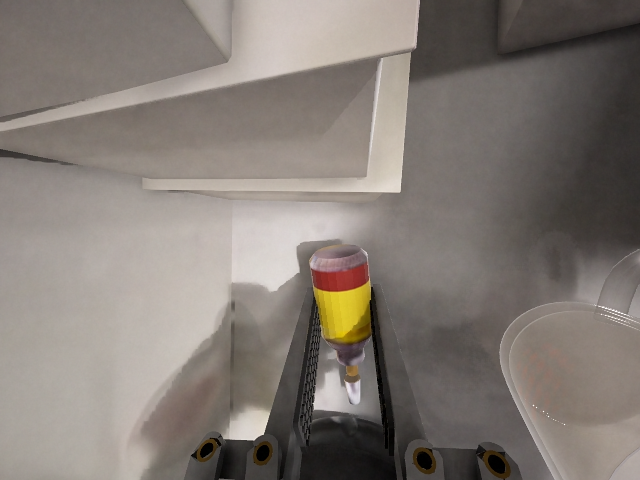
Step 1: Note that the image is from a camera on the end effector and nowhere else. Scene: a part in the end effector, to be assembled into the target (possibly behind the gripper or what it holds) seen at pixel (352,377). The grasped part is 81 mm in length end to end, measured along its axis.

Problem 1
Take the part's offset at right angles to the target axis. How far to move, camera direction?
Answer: 4.4 mm away from the camera.
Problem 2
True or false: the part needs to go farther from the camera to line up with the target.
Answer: True
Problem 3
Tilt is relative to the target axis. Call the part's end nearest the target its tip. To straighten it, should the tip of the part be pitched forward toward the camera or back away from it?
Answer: The tip should be pitched forward toward the camera.
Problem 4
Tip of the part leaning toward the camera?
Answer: No
